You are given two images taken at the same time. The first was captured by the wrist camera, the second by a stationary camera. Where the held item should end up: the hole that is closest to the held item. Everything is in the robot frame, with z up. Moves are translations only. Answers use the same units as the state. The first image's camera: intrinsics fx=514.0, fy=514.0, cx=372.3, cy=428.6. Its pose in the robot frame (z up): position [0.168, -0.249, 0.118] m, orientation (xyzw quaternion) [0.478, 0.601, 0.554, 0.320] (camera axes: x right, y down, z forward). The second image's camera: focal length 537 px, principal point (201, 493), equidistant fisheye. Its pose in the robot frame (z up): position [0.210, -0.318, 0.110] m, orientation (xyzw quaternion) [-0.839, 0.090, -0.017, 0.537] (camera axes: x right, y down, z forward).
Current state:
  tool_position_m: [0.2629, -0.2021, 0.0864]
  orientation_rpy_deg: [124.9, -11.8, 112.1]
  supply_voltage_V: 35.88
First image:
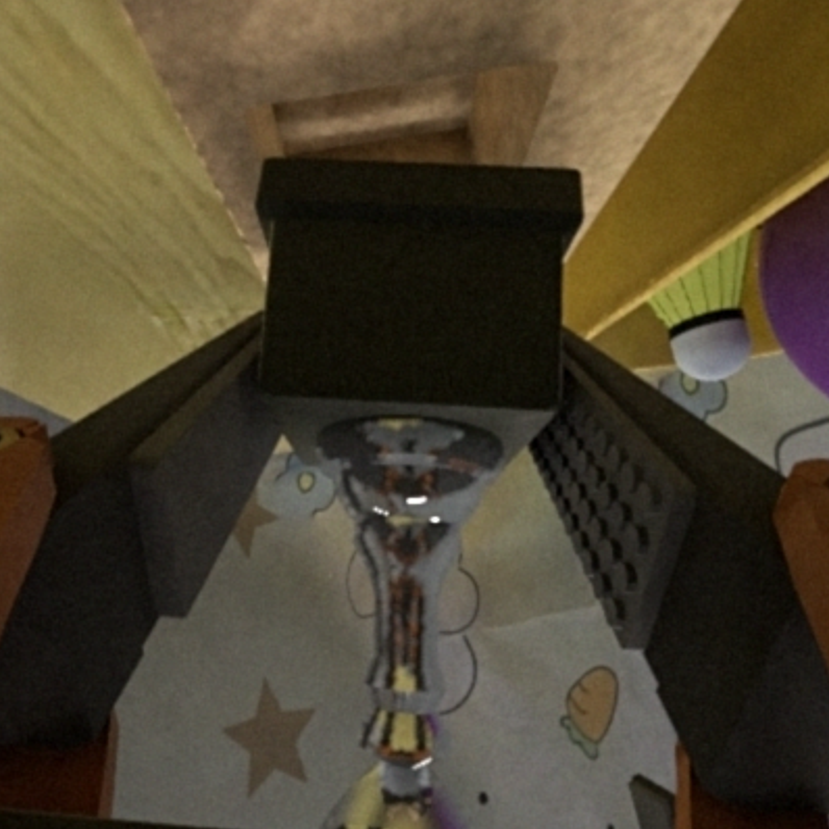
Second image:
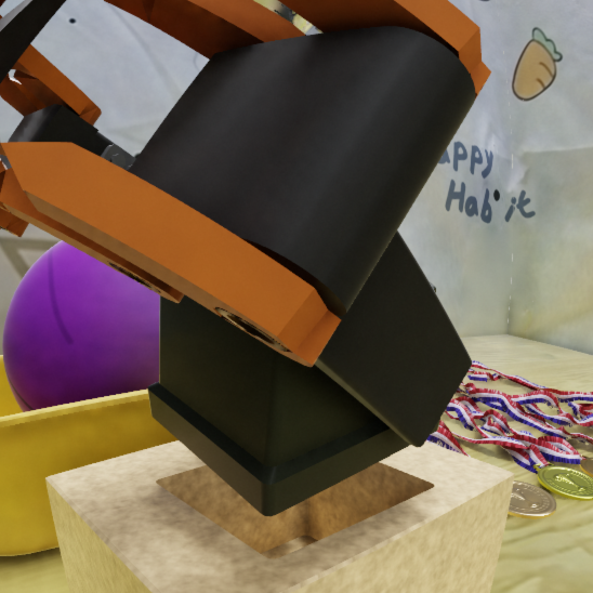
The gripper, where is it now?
[0.2629, -0.2021, 0.0864]

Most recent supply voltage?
35.88 V

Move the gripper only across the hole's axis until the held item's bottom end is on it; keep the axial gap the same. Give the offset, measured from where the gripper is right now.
[0.0001, 0.0001, 0.0000]
